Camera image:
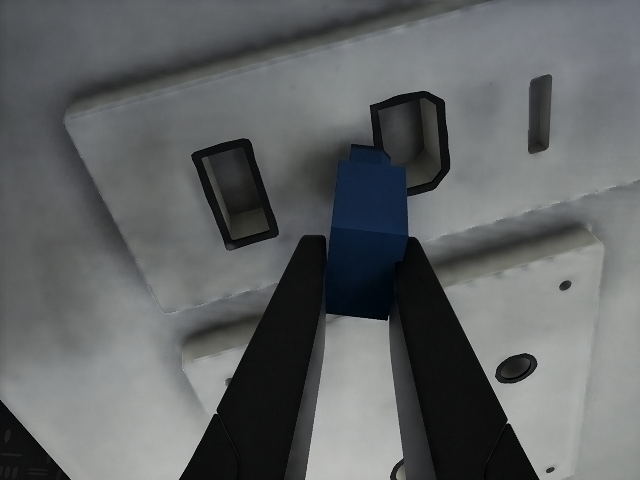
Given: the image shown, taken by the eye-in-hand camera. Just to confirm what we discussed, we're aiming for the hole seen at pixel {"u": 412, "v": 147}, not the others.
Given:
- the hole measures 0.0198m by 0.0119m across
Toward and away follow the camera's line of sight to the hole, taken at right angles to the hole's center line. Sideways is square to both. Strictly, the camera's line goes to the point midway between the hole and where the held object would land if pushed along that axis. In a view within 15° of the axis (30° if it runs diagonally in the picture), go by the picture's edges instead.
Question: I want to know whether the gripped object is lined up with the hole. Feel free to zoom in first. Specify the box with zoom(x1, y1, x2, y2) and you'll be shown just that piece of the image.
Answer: zoom(170, 0, 500, 330)
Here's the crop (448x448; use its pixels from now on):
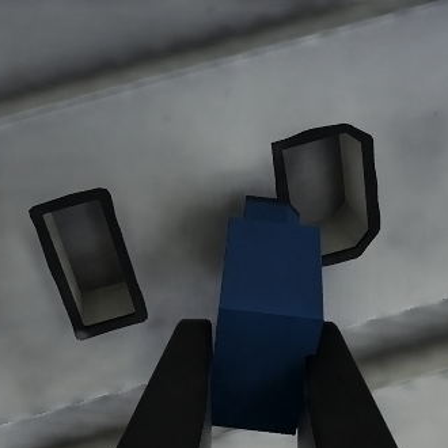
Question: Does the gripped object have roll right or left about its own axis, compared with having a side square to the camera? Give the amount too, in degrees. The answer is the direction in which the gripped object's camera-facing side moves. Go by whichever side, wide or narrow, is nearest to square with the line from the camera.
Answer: Right, 5 degrees
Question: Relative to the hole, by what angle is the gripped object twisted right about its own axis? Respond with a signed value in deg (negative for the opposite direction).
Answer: 16
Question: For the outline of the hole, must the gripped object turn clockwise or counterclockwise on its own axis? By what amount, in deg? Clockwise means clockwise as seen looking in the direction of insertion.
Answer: Counterclockwise, 16 degrees
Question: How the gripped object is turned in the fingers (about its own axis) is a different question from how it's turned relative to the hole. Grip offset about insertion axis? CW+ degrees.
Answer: +6°
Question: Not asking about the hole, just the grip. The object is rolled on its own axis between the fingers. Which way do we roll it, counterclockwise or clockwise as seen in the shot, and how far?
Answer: Counterclockwise, 6°
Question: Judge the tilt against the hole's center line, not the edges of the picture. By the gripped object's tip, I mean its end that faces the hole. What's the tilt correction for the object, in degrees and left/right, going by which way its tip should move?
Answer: 18° left
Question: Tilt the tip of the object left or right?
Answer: Left
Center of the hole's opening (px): (329, 199)
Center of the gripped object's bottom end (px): (266, 245)
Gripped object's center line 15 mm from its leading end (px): (263, 312)
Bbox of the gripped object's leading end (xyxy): [234, 195, 298, 287]
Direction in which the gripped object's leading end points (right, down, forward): [0.09, -0.68, 0.72]
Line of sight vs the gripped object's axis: 37 degrees
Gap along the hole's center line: 3.1 mm
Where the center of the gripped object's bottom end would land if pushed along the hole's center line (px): (261, 235)
